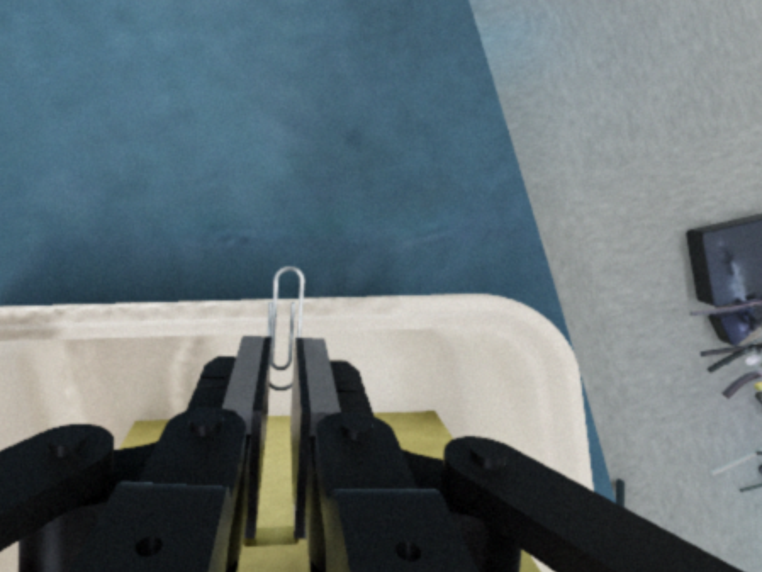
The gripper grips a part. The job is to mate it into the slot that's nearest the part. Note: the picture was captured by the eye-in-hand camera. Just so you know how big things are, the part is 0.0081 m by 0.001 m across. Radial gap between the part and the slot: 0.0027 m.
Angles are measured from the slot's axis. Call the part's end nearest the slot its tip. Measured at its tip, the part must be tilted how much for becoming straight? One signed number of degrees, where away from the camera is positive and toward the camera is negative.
-7°

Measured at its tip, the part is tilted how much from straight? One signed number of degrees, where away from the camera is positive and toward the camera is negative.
+7°

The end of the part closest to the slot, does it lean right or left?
It leans left.

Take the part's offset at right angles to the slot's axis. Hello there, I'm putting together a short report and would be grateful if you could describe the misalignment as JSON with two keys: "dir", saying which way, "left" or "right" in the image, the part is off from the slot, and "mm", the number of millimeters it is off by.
{"dir": "right", "mm": 3}

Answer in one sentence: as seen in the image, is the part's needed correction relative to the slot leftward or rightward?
Its needed correction is leftward.

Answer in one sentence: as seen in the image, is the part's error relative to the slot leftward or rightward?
Its error is rightward.
